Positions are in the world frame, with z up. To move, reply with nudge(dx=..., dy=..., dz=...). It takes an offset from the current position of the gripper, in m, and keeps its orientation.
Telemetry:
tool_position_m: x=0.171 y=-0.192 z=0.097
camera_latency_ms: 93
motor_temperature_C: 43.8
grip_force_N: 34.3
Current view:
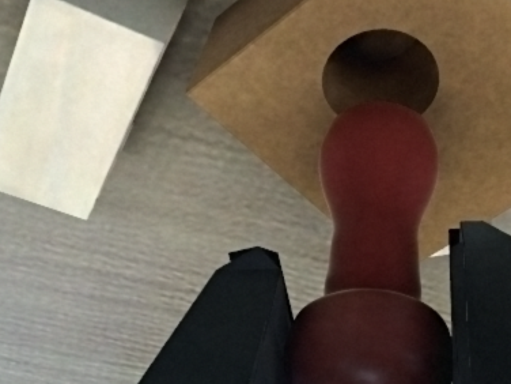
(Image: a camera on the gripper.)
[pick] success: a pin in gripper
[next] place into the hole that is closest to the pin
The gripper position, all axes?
x=0.171 y=-0.192 z=0.097
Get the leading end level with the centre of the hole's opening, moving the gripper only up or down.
nudge(dx=0.000, dy=0.000, dz=-0.008)
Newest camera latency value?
93 ms
